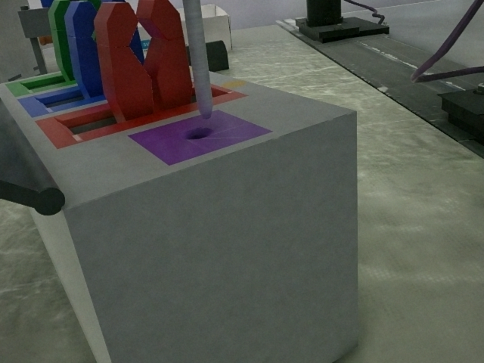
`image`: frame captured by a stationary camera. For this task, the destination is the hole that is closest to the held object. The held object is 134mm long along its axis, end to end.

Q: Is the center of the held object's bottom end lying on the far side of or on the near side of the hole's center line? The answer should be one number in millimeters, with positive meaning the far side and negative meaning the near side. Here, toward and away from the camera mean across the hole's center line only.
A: +6.6
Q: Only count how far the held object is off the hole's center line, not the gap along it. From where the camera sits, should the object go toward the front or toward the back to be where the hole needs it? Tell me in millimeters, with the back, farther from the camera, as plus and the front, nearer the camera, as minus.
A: -6.6 mm
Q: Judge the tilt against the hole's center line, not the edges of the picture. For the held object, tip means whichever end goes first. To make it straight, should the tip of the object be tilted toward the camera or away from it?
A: The tip should be tilted 3° toward the camera.
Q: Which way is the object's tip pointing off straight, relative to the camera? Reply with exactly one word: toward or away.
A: away
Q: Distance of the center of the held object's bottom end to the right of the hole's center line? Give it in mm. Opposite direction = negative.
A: +3.7
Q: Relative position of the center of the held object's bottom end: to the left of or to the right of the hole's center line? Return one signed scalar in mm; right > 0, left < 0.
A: +3.7
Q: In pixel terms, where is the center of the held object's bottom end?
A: [206, 118]
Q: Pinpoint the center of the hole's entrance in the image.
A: [197, 133]
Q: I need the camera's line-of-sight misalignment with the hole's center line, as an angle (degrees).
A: 71°
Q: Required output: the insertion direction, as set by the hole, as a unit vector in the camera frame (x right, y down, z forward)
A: [0.11, 0.90, 0.43]
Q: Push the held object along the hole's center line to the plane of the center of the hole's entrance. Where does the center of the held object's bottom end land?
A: [207, 125]
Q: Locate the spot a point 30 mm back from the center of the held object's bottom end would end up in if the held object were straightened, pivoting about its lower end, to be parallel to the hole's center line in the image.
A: [191, 20]
